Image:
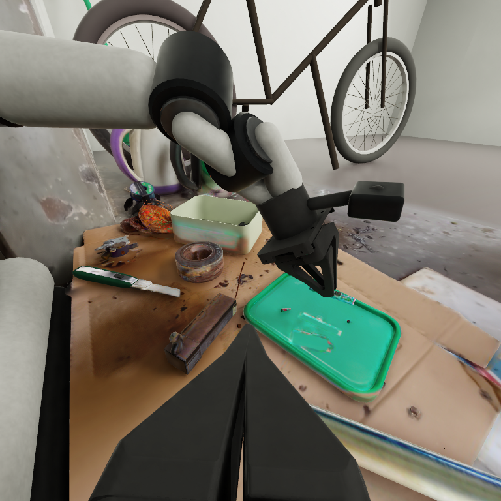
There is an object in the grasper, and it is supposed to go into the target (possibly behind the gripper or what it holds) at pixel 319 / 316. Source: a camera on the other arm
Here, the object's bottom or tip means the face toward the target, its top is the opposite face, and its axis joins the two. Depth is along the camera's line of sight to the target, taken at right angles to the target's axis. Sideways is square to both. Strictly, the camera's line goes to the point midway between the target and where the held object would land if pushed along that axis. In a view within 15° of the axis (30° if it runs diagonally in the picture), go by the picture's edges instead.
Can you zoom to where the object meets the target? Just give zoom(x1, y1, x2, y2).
zoom(200, 150, 460, 410)
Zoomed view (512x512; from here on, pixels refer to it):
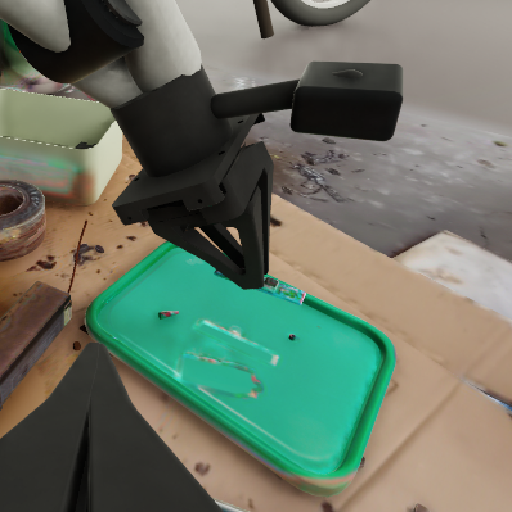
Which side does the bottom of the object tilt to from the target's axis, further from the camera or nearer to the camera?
further
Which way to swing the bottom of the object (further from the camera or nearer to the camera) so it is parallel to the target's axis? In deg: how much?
4° nearer
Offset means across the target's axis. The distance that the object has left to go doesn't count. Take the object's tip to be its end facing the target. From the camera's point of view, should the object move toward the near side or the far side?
Toward the far side.
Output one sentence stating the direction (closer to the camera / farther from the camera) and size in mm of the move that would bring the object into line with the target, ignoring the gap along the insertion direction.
Move it 2.9 mm farther from the camera.
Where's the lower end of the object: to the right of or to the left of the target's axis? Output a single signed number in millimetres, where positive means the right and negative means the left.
6.3
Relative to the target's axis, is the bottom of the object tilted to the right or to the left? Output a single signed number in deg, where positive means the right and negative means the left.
5
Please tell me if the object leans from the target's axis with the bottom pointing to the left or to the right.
right
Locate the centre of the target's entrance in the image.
[235, 327]
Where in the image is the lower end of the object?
[257, 284]
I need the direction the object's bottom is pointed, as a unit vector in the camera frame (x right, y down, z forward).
[0.09, 0.82, 0.56]
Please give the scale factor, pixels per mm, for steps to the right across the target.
1.5
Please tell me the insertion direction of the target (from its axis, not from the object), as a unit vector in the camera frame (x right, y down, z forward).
[-0.02, 0.84, 0.54]
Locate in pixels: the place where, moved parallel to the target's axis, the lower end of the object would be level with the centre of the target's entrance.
[243, 333]
